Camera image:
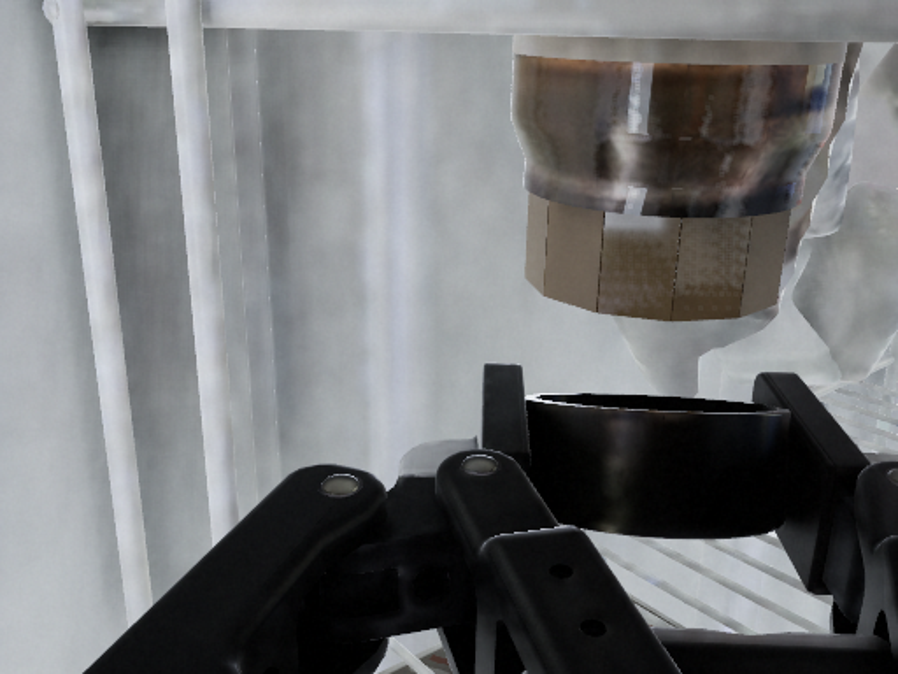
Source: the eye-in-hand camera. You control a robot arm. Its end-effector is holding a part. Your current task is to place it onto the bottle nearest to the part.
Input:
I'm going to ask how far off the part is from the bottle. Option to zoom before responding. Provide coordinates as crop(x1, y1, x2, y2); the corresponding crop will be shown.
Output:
crop(320, 50, 840, 570)
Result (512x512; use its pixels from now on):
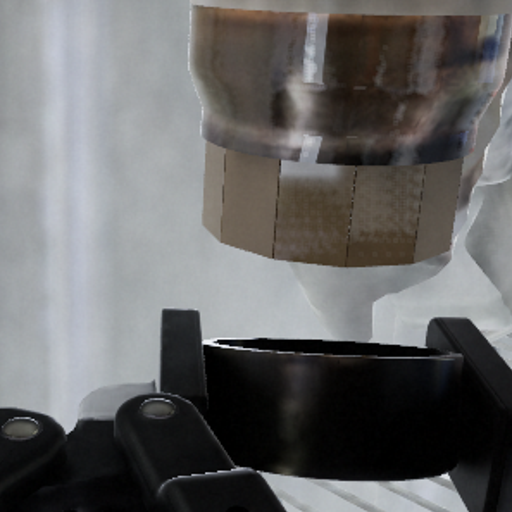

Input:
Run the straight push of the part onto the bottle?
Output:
No. Swing the part's tail end 3° to the left and 19° further from the camera, pivoting on its leading end. Shift the part 2.3 mm to the left and 6.3 mm nearer to the camera. Then push it straight on.
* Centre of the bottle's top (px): [324, 229]
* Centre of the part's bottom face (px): [327, 346]
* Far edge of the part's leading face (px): [330, 340]
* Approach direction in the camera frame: [0.02, -0.94, -0.33]
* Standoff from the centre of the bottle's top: 22.5 mm
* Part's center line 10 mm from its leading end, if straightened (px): [322, 398]
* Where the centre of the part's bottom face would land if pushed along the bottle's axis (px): [340, 220]
